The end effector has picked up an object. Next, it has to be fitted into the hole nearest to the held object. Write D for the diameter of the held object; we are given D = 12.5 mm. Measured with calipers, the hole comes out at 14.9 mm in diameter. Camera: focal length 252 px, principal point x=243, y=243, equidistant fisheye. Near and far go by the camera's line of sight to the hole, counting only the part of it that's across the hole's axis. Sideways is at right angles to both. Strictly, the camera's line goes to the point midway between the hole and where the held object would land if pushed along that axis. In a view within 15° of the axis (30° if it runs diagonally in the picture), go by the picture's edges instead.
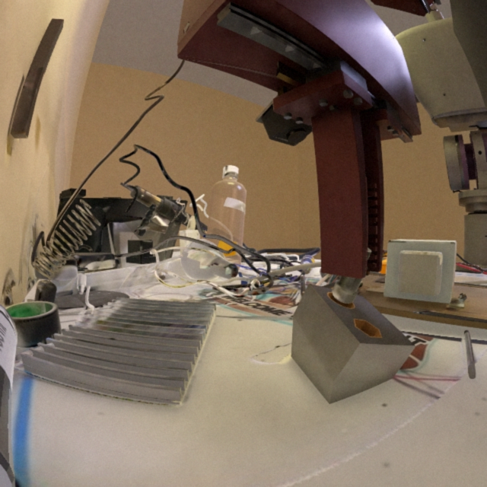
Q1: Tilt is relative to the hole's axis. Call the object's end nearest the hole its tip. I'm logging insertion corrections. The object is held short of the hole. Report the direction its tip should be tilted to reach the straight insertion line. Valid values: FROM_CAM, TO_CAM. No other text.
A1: TO_CAM
